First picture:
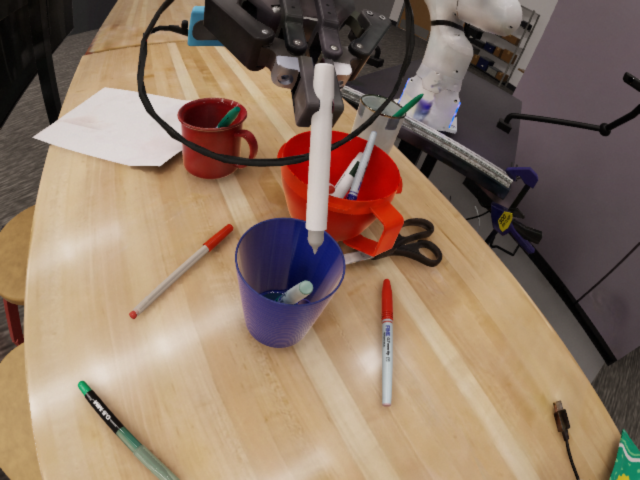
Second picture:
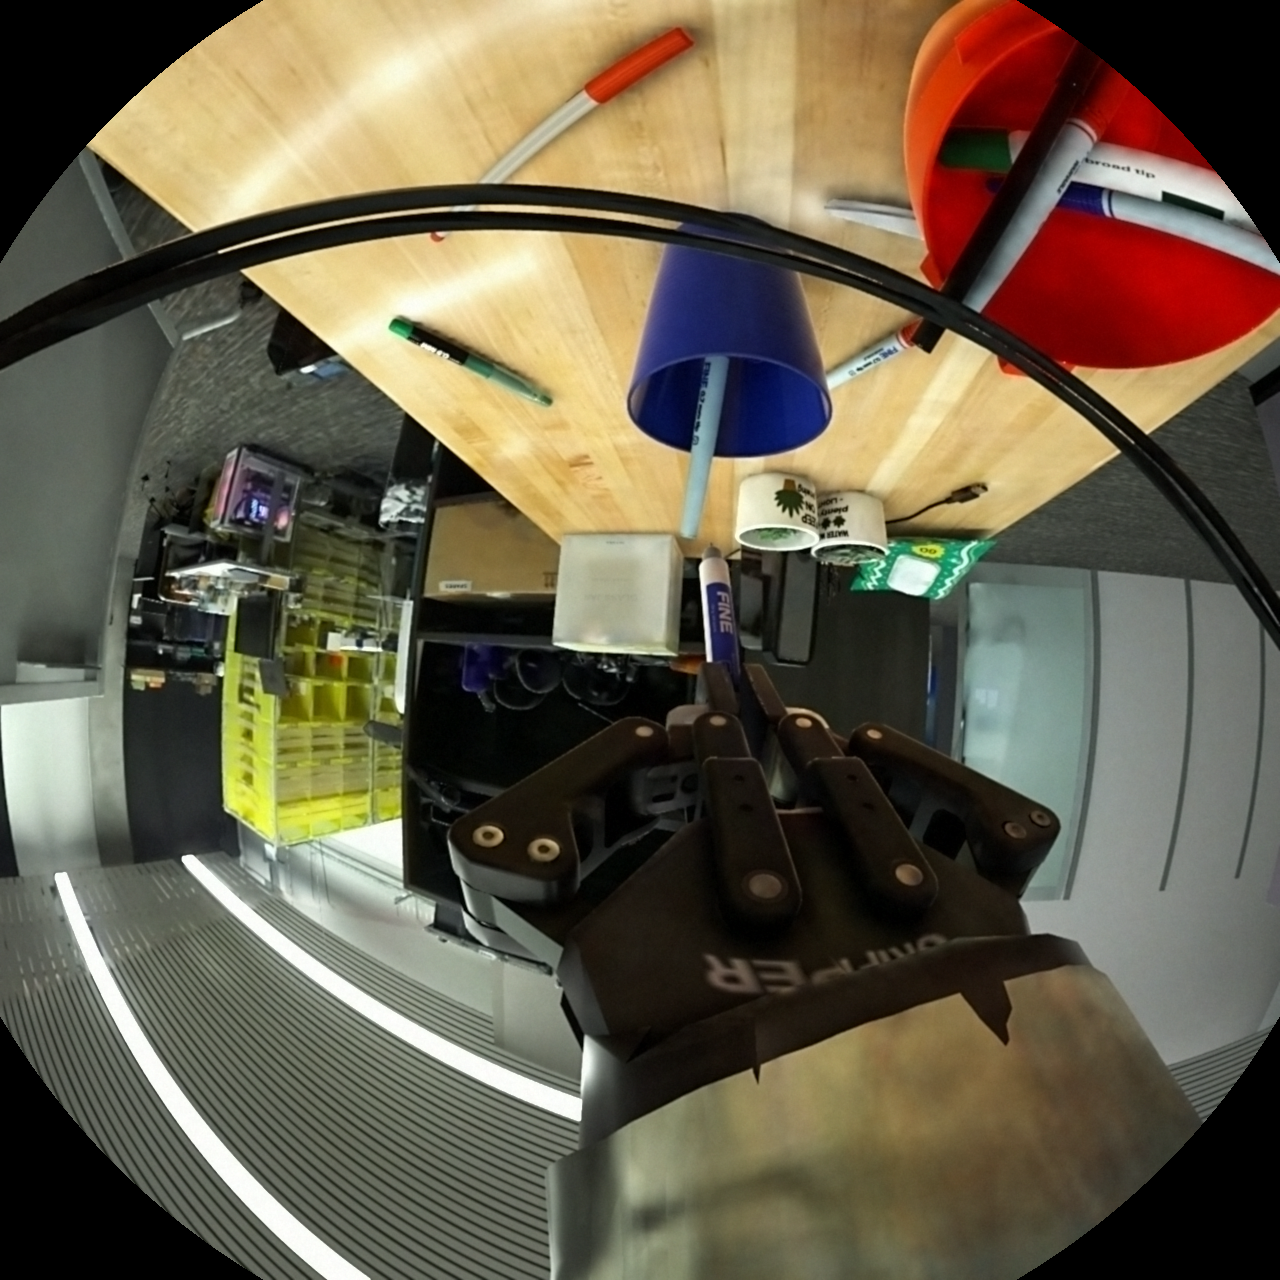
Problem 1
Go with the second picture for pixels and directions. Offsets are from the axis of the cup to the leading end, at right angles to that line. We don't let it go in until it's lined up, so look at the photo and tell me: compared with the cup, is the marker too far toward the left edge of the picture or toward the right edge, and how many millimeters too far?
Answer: Toward the left edge, 6.2 mm
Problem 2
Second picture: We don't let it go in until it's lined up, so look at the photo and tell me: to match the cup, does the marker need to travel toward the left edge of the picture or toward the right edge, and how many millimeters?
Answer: Toward the right edge, 6.2 mm
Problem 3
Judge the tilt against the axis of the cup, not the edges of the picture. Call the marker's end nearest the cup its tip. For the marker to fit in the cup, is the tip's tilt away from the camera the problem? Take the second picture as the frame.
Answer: Yes
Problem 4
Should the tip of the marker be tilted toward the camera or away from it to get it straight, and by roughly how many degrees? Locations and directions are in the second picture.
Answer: Toward the camera, 32°
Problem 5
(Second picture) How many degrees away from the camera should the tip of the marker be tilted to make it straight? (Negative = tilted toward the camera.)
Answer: -32°
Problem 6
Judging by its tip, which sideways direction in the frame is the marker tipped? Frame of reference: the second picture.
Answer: Left
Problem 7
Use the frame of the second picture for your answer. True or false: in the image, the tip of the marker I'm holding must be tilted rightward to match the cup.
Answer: True
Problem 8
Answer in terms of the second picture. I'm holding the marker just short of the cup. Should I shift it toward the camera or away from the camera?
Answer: I should shift it toward the camera.
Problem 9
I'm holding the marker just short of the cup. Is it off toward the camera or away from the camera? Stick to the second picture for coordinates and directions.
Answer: It's off away from the camera.
